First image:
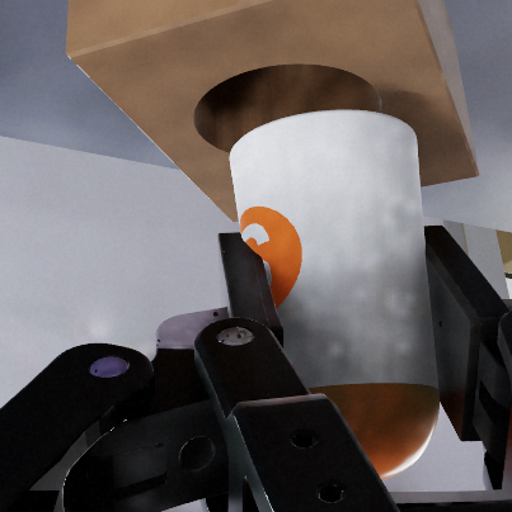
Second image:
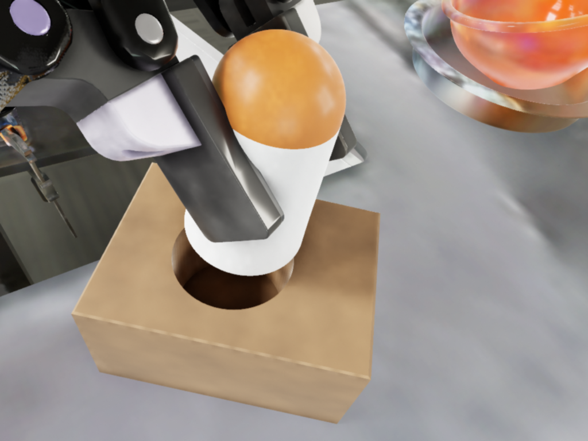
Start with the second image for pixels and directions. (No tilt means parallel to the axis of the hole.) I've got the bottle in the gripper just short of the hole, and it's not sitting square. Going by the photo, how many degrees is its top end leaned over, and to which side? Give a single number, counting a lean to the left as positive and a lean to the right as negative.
-6°
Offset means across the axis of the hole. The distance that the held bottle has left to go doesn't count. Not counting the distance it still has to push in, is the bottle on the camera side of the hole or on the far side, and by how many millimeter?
On the far side, 5.6 mm.
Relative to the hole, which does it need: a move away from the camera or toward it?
toward
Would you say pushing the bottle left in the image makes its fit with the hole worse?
No
